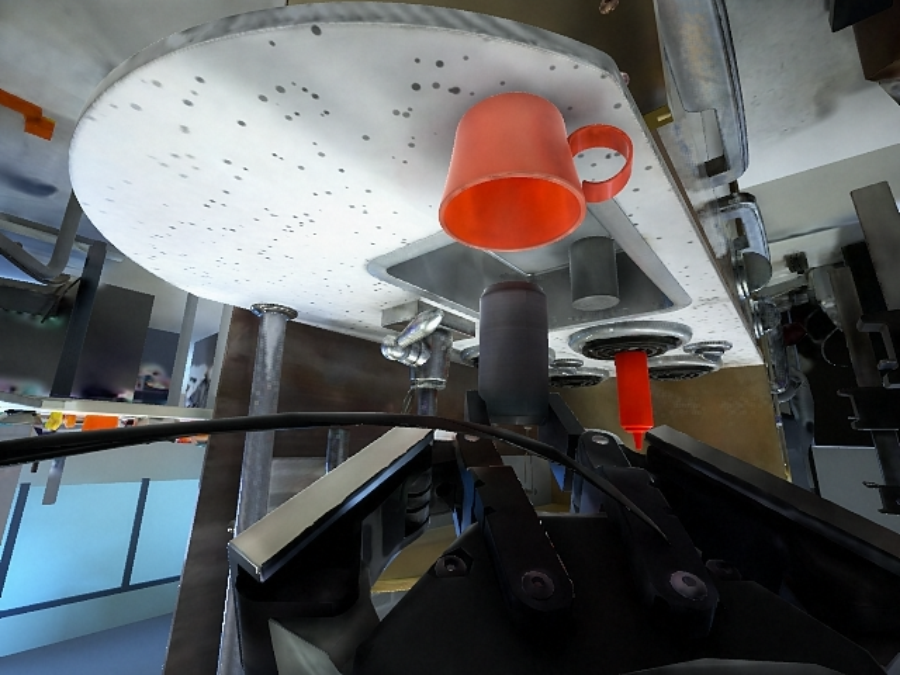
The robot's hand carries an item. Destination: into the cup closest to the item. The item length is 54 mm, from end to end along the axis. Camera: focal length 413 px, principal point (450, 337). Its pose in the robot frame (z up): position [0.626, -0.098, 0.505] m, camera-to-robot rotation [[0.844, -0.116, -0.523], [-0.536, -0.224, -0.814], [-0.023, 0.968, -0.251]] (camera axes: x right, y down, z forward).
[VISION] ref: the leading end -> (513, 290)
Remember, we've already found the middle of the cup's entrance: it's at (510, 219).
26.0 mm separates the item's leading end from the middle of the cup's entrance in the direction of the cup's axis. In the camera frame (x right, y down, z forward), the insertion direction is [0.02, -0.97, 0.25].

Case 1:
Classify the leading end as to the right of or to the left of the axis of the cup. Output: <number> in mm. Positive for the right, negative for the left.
0.5
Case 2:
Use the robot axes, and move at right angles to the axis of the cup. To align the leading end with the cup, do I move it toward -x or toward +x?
+x
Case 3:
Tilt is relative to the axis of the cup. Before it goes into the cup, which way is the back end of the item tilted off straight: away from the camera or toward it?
The back end is tilted 3° away from the camera.
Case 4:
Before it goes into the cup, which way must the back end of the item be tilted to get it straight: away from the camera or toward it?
The back end must be tilted 3° toward the camera.
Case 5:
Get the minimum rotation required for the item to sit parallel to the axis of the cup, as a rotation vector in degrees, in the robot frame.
[-2, 2, 0]
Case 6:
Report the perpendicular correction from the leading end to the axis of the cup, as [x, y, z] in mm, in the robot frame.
[4.1, 10.7, 0.0]
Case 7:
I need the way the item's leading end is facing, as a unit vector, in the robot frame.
[0.03, 0.04, -1.00]
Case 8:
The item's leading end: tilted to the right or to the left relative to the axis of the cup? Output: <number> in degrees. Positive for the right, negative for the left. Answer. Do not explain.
1
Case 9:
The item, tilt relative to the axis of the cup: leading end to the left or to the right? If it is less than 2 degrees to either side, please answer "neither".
neither
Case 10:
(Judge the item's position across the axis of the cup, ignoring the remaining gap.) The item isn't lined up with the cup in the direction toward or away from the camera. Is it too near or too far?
Too far
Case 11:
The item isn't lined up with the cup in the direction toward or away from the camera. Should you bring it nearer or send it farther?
Nearer
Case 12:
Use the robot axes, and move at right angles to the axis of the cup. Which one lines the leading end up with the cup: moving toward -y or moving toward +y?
+y
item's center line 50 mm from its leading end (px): (513, 413)
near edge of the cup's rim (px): (509, 178)
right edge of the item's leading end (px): (543, 289)
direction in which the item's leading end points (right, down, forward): [0.03, -0.98, 0.20]
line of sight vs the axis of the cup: 60 degrees
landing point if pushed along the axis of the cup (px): (512, 233)
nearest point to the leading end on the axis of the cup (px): (511, 279)
